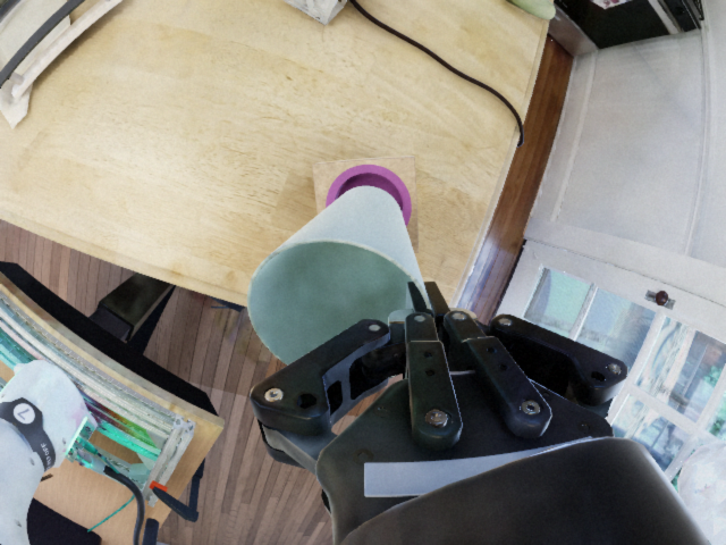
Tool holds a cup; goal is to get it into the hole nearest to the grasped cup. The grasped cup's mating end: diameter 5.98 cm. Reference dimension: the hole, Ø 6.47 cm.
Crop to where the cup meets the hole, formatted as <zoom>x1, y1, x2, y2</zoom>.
<zoom>260, 120, 480, 340</zoom>
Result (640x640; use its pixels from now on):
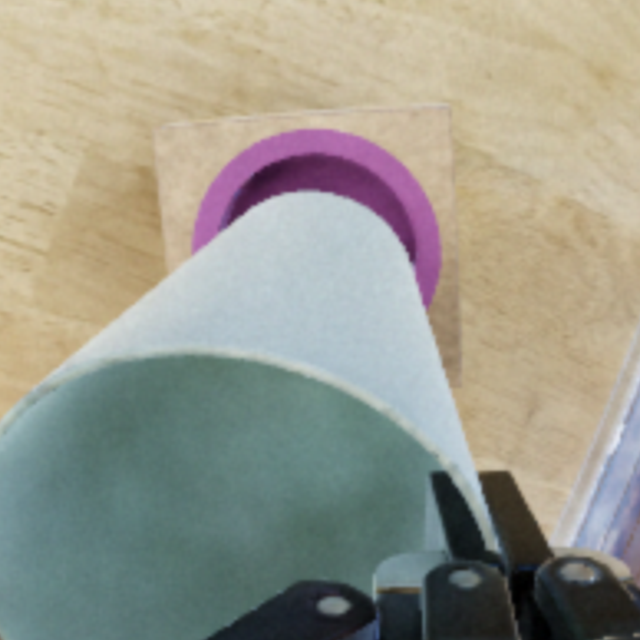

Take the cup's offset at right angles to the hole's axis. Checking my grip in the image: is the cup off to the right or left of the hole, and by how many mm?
Right, 3.8 mm

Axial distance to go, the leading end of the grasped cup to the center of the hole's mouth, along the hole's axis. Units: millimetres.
Hard to tell from nearly end-on: about 20 to 52 mm. A look from the side would help.
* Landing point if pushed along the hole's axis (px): (326, 256)
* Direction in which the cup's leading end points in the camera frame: [0.13, -0.53, 0.84]
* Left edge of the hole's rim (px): (216, 252)

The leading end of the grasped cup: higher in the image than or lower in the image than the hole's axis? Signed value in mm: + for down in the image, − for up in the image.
0.8
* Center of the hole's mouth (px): (315, 254)

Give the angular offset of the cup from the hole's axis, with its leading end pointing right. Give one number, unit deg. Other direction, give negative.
1

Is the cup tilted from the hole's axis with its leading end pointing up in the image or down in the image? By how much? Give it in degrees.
9° up

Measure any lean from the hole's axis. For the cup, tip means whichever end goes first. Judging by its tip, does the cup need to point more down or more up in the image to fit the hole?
down
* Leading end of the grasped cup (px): (313, 286)
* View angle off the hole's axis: 12°
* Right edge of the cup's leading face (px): (414, 290)
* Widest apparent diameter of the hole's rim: 201 px
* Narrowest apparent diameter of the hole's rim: 195 px
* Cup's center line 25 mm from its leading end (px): (301, 324)
